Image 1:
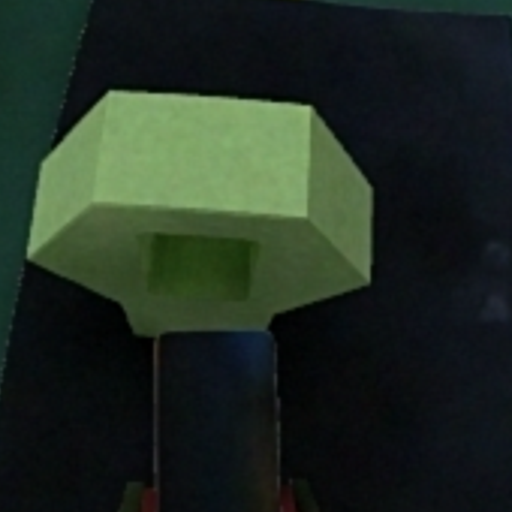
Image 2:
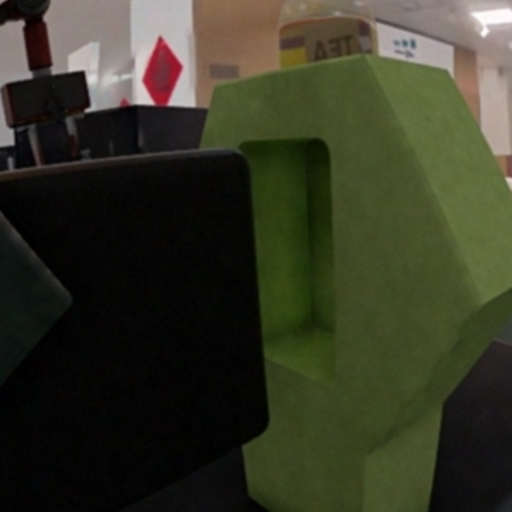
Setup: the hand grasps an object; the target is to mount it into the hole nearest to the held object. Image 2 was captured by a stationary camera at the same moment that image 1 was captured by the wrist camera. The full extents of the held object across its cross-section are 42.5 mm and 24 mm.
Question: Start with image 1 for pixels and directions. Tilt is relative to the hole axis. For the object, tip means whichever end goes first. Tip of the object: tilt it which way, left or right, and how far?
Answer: 5° to the right
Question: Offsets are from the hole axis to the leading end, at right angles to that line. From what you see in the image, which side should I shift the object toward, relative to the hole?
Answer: The left
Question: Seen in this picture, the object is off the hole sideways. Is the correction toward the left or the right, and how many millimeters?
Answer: Toward the left, 4.9 mm
